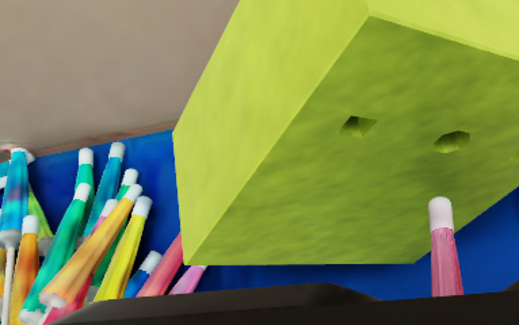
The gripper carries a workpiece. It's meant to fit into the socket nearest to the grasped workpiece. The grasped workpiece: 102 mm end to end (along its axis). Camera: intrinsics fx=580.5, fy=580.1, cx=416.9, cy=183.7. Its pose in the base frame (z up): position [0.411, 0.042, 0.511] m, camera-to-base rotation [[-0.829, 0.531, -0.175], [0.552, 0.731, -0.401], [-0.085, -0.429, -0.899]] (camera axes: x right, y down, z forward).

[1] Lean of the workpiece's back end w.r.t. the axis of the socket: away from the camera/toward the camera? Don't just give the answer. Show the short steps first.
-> If it were straight, the workpiece would be seen about 66° from end-on
It's seen about 60° from end-on
Its back end leans 66 - 60 = 6° toward the camera, so its leading end points away from the camera
=> Toward

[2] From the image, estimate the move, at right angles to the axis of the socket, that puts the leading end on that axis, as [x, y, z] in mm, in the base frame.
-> [-6.8, 2.3, -3.9]

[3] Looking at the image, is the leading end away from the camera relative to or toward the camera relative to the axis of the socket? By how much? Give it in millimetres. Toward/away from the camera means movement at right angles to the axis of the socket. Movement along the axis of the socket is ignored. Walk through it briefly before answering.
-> Leading end at (439, 199), socket at (451, 142)
Gap along the axis ≈ 15.5 mm
Pushed straight in, it lands at (421, 142)
Its miss has a component of 9.4 px toward the camera
Scale that way ≈ 2.05 px/mm
Offset = 9.4 / 2.05 = 4.6 mm
=> Toward, 4.6 mm

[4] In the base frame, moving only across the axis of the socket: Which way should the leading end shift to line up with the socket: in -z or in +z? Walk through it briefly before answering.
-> Move right ≈ 6.8 mm, along [-0.94, 0.32, 0.10]
Move away from the camera ≈ 4.6 mm, along [-0.09, 0.03, -1.00]
z: 6.8 × 0.1 + 4.6 × -1.0 = -3.9 mm
=> -z

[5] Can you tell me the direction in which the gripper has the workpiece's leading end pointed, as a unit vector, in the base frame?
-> [-0.50, -0.86, -0.10]

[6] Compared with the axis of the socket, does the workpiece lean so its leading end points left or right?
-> Right

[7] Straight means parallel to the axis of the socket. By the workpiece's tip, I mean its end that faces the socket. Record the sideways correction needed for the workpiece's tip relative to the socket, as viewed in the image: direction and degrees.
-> Left, 10°
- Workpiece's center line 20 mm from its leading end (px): (446, 283)
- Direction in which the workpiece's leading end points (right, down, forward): [-0.06, -0.85, 0.52]
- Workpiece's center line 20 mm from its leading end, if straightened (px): (465, 283)
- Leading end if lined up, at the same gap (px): (470, 198)
